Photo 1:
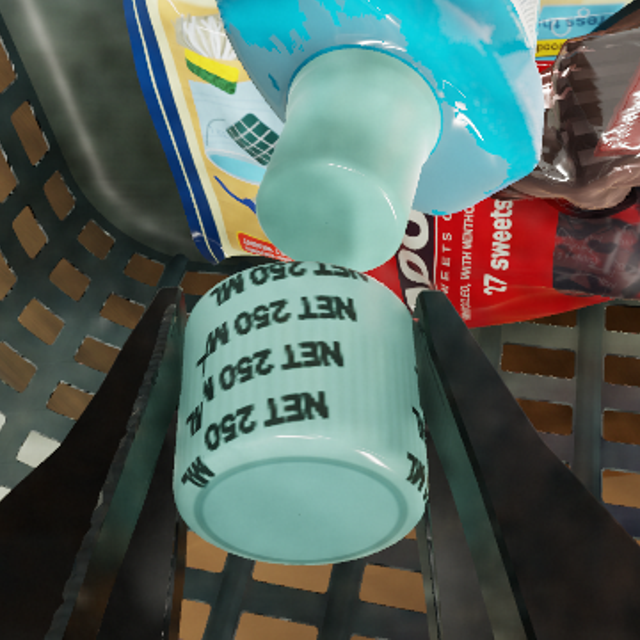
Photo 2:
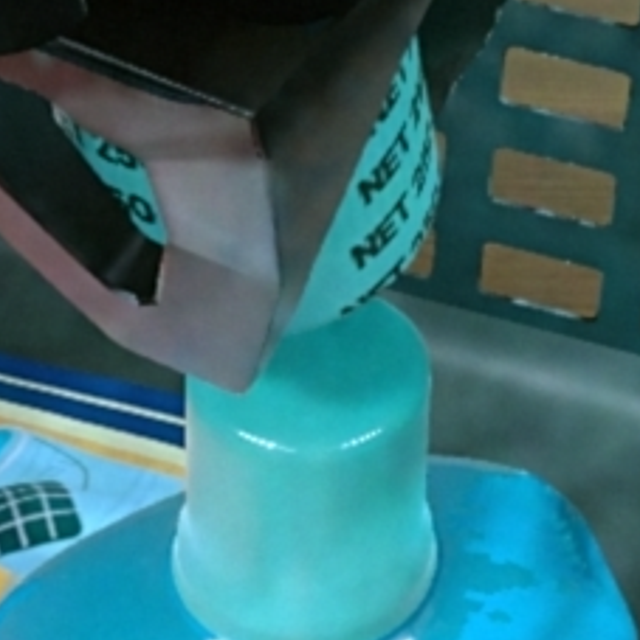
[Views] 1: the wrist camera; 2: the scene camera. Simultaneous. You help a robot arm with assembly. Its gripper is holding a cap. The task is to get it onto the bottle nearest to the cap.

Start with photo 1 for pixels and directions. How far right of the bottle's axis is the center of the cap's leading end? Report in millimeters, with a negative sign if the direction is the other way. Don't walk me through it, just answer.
1.3

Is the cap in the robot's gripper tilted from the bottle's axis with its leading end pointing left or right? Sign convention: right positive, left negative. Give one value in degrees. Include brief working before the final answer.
Leading end at [300, 333]
20 mm back along its center line: [300, 454]
If it were straight, that would be at [262, 449]
The difference has a component of 37.3 px right
At about 7.74 px/mm, that's 37.3 / 7.74 = 4.8 mm
Its rear end leans asin(4.8 / 20) = 14° that way, so its leading end points left
Final answer: -14

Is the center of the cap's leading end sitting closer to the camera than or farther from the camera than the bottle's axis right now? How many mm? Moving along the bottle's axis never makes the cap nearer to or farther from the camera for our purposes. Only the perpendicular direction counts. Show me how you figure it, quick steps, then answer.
Photo 1: leading end at [300, 333], bottle at [327, 223]
Photo 2: leading end at [266, 201], bottle at [309, 359]
Let g be the gap along the axis, d the offset away from photo 1's camera, and s the offset to the right in photo 1
s ≈ 1.3 mm
In photo 1 it looks 16.6 mm out along the axis: 0.7 g + 0.71 d = 16.6
In photo 2 it looks -4.3 mm across the axis (right is positive): -0.73 d - 0.69 s = -4.3
Solving: g = 19.0 mm, d = 4.7 mm
Final answer: 4.7 mm farther
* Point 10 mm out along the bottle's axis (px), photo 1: [312, 267]
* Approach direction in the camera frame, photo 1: [0.26, -0.66, 0.71]
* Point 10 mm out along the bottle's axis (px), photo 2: [310, 285]
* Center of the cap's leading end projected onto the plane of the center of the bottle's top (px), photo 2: [266, 343]
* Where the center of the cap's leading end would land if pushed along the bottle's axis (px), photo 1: [328, 245]

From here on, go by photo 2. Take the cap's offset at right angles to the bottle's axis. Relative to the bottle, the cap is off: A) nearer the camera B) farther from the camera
B

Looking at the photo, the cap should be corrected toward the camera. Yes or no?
Yes
